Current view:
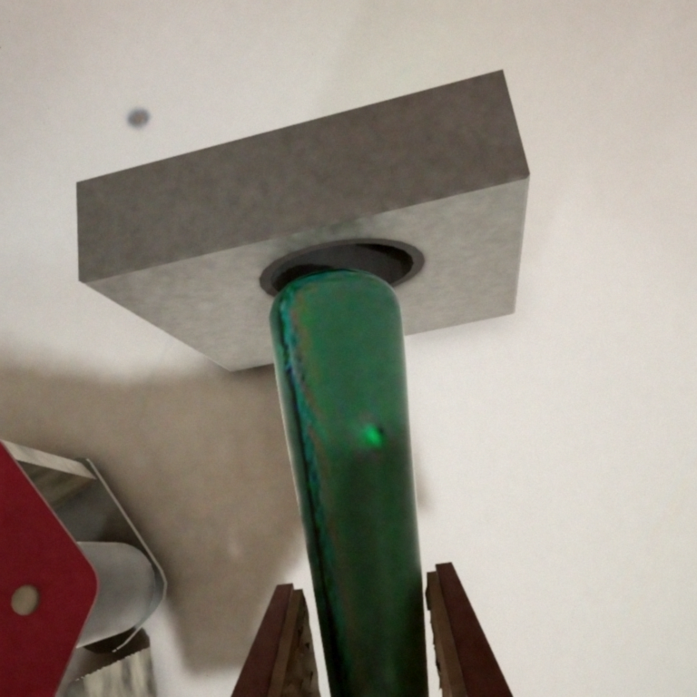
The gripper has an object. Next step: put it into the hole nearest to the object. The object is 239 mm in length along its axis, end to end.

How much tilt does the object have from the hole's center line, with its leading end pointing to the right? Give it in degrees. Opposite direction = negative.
+1
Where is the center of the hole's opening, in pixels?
(342, 273)
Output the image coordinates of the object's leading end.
(332, 296)
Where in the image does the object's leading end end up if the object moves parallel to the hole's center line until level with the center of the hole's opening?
(330, 278)
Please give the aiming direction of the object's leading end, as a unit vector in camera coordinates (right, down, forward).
[-0.11, -0.87, 0.49]
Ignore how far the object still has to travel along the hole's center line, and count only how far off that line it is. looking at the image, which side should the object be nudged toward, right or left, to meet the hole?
right
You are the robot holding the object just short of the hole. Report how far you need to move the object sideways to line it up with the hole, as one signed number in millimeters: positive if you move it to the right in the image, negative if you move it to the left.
+3.1 mm
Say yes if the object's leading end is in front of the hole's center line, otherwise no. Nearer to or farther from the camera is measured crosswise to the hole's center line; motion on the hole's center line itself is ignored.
No
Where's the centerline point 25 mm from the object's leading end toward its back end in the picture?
(344, 387)
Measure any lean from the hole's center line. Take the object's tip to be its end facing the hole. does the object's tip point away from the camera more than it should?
yes
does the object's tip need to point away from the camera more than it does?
no
